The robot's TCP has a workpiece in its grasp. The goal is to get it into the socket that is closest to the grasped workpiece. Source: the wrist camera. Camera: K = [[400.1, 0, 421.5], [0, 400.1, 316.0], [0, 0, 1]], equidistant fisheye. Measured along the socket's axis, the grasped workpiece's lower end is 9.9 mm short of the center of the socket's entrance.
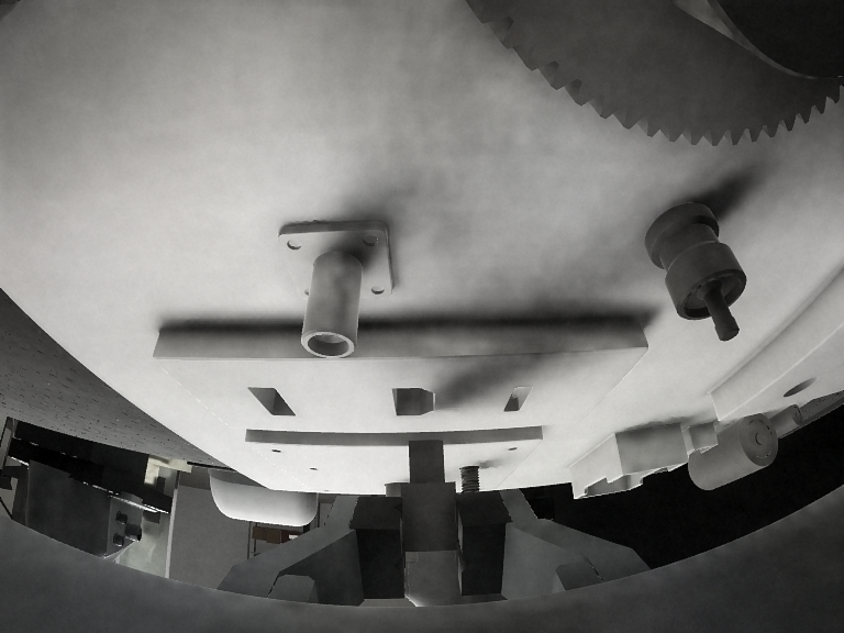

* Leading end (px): (425, 444)
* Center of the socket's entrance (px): (413, 403)
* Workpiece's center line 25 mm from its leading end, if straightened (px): (428, 542)
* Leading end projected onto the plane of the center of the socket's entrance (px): (424, 408)
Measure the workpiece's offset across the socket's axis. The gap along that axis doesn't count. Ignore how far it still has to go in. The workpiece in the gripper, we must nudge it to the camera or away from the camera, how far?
To the camera, 3 mm.
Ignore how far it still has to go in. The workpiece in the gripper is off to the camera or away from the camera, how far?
Away from the camera, 3 mm.
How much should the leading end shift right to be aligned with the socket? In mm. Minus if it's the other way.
-3
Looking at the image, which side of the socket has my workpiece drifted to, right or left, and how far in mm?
Right, 3 mm
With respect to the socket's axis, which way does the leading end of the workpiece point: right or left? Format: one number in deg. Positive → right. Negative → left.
-1
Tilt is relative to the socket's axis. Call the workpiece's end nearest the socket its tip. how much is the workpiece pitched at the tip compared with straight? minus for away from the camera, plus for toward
+10°
